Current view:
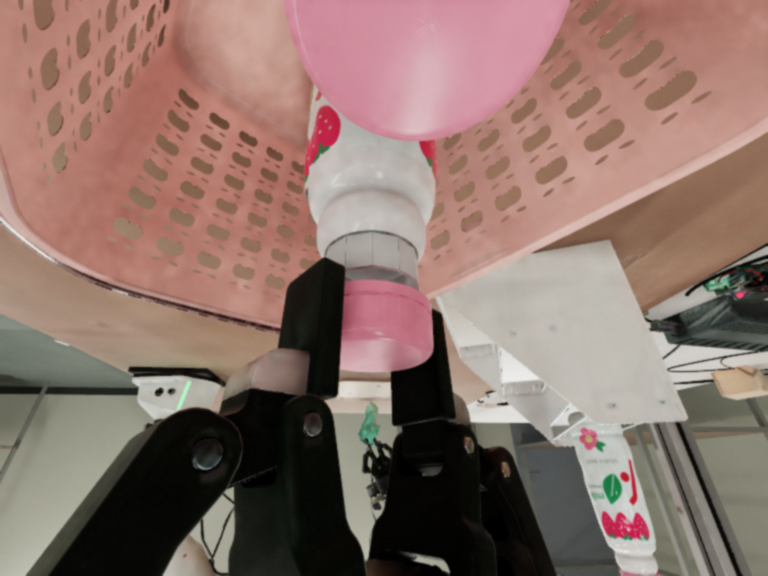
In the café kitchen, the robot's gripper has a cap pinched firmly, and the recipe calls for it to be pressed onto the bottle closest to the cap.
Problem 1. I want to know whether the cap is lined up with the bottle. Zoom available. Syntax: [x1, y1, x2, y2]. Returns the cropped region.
[290, 230, 460, 400]
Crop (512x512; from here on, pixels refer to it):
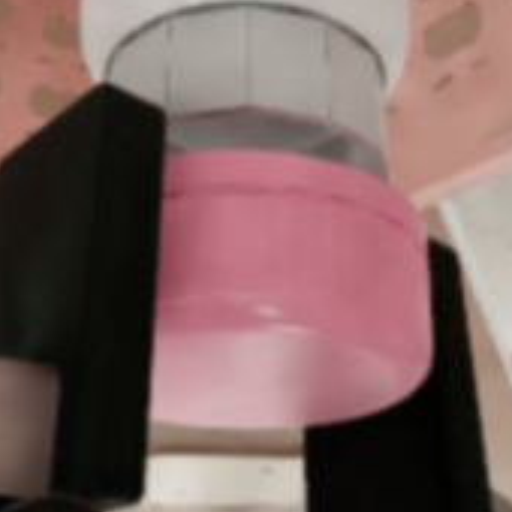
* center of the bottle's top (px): (245, 187)
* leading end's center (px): (244, 240)
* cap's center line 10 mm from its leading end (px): (241, 326)
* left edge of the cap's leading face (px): (62, 235)
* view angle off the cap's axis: 65°
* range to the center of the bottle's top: 11.6 cm
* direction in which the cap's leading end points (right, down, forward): [0.01, -0.88, 0.48]
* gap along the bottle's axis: 8.7 mm
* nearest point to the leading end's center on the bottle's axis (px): (244, 253)
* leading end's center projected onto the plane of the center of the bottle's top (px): (245, 172)
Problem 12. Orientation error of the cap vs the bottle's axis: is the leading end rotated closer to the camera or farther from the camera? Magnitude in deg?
1° closer
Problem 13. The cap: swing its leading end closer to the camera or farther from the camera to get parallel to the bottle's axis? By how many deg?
1° farther
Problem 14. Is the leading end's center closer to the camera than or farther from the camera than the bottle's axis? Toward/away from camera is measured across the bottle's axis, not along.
closer
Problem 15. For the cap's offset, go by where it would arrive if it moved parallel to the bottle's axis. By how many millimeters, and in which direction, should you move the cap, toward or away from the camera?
3.5 mm away from the camera
